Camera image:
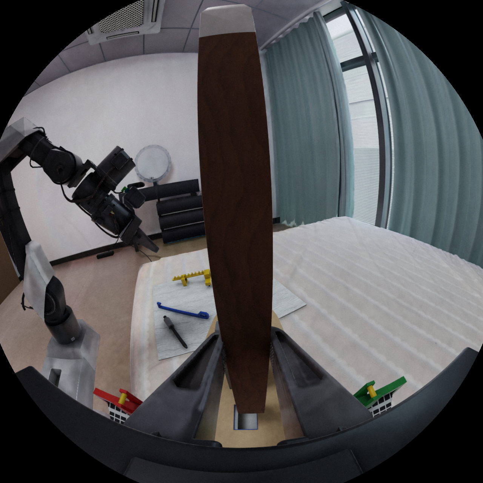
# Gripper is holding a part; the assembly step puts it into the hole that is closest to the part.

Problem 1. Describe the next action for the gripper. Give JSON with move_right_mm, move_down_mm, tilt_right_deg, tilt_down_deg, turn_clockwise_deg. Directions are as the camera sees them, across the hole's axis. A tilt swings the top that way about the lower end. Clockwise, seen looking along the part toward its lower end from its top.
{"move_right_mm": -7.1, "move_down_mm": 4.7, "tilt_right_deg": -1, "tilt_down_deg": 5, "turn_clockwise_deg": -1}
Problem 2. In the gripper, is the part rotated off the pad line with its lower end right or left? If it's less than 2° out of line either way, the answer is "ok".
ok
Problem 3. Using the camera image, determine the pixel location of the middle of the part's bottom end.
[251, 403]
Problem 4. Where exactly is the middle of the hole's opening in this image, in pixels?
[245, 416]
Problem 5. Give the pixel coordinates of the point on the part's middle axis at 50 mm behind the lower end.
[249, 378]
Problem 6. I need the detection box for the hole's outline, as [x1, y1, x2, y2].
[233, 403, 258, 429]
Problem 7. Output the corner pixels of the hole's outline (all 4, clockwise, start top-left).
[234, 404], [257, 403], [258, 429], [233, 429]
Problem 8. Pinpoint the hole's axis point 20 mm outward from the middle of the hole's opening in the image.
[244, 412]
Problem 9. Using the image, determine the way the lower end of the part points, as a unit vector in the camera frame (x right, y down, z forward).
[0.06, 0.96, 0.29]
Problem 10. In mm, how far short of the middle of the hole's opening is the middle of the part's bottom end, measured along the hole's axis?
Can't tell exactly when looking along the axis: about 28 to 50 mm. A look from the side would help.
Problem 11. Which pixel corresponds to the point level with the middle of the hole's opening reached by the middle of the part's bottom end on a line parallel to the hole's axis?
[252, 412]
